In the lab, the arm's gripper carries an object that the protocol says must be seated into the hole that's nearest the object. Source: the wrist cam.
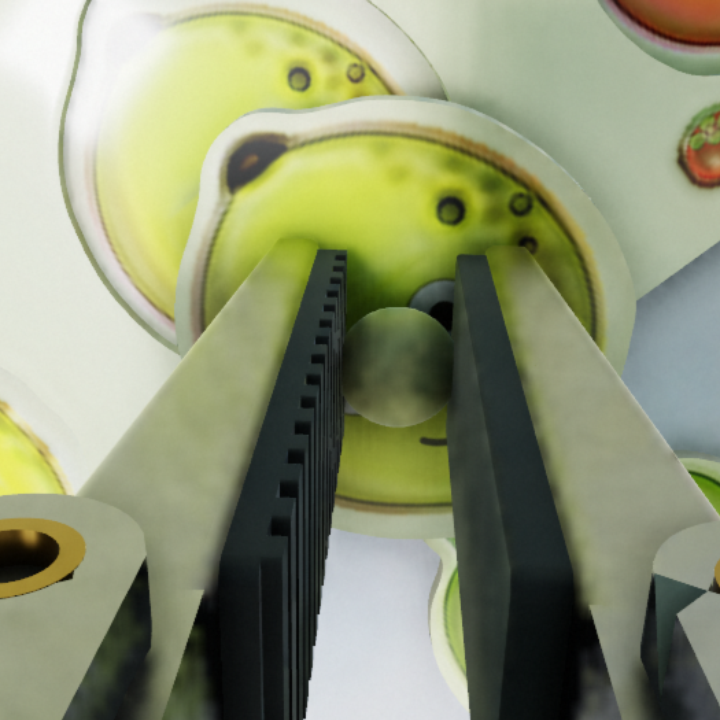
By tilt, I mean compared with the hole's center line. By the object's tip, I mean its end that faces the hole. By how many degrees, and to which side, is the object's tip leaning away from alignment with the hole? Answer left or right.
6.2 degrees, right
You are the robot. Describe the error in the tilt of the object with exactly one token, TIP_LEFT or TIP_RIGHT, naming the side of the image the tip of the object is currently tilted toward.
TIP_RIGHT
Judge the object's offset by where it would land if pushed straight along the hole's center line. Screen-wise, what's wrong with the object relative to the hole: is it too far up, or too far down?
It's too far down on the screen.
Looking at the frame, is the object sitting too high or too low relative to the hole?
Too low
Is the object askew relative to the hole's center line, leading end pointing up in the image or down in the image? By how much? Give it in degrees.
Up, 5.2°
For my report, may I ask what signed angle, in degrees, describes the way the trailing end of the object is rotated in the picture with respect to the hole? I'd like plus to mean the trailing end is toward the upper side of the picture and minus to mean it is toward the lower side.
-5.2°
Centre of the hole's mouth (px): (263, 176)
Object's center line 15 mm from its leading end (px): (399, 382)
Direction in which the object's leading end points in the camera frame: [0.02, -0.44, 0.90]
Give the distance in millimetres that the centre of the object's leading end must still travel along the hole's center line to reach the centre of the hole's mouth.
Unclear when looking along the axis: roughly 18 to 33 mm. A look from the side would settle it.
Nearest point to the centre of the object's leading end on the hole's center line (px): (257, 203)
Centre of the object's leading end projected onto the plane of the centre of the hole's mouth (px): (383, 284)
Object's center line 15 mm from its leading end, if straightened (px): (415, 369)
